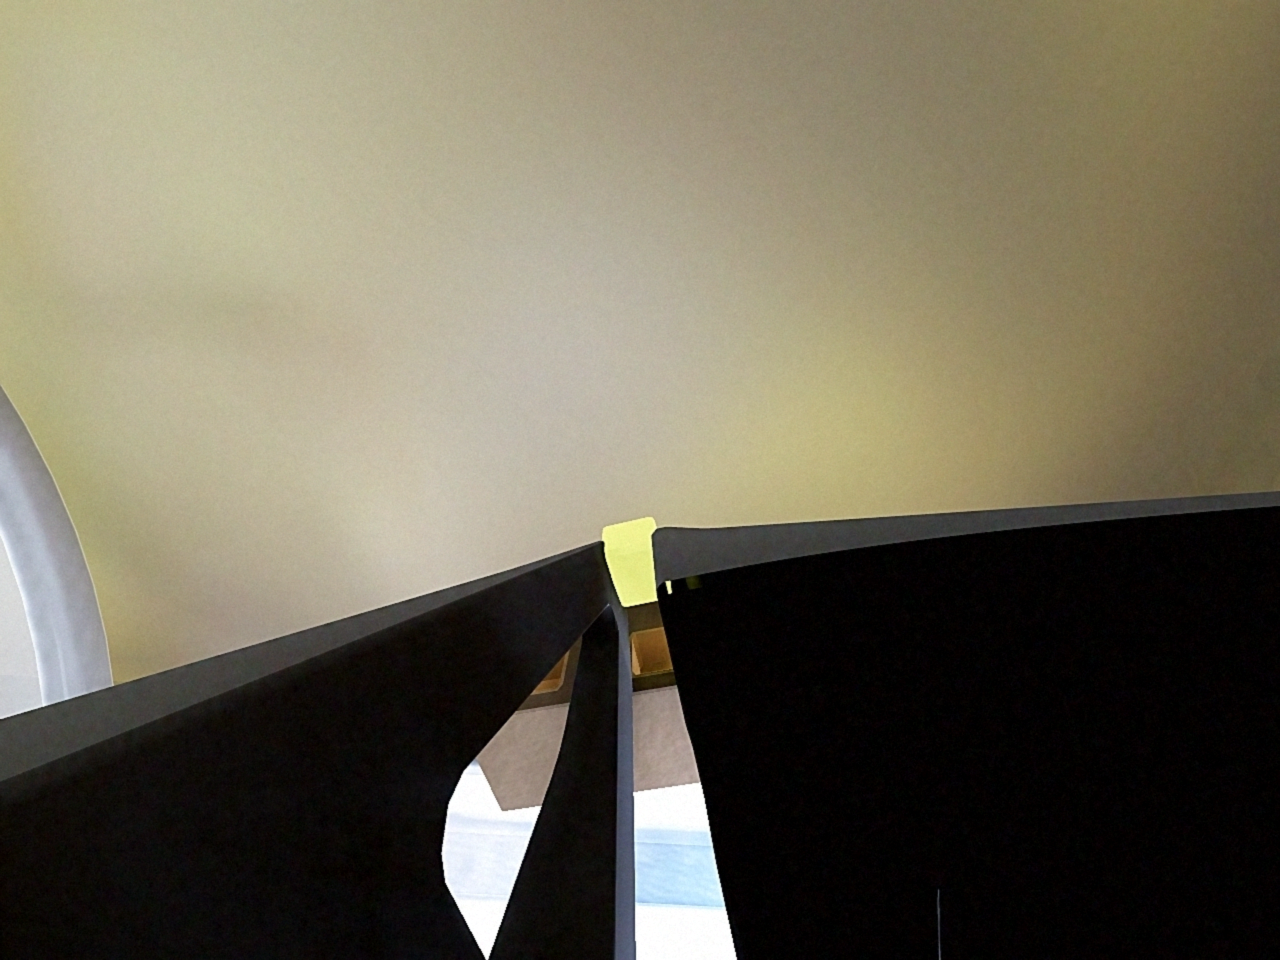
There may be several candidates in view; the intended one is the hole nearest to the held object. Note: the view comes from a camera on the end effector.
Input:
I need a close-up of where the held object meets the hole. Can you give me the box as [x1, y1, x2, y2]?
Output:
[570, 490, 790, 710]
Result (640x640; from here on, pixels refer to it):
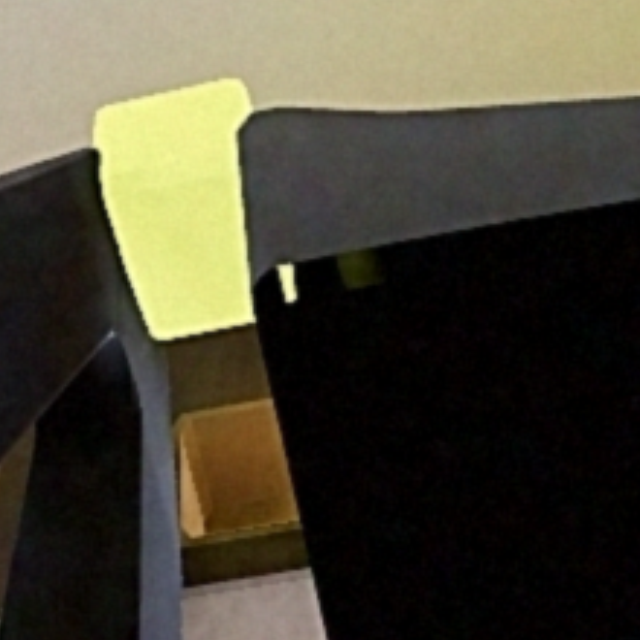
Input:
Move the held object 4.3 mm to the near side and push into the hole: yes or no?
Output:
No. Tilt the held object's rear end 5 deg right and 9 deg to the far side, pivoting on its leading end. Roll it 2 deg counterclockwise, as seen from its rear end. Then make that move, and push it straight in.
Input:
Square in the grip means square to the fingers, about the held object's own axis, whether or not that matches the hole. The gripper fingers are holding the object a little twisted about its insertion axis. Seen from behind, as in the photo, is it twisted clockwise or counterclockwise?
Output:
Clockwise
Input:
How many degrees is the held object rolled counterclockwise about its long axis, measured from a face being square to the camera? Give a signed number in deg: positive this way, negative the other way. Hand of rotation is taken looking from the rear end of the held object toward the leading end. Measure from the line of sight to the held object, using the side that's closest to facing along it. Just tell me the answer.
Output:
-13
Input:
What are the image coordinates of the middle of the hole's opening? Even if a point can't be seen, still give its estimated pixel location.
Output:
[265, 462]
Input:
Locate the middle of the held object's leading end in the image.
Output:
[222, 286]
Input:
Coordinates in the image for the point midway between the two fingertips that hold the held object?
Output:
[205, 216]
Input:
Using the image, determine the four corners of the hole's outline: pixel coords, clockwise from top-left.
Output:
[180, 420], [342, 392], [363, 509], [179, 539]
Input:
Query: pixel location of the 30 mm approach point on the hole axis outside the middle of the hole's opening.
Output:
[174, 65]
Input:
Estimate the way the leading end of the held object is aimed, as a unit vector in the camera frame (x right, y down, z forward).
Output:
[0.26, 0.83, 0.50]
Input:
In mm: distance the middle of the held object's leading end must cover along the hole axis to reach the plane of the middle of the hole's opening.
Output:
11.4 mm
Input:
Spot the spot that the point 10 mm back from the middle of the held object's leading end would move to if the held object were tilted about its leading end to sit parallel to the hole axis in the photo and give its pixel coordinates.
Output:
[192, 157]
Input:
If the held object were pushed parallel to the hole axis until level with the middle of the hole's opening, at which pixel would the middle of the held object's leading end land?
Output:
[253, 419]
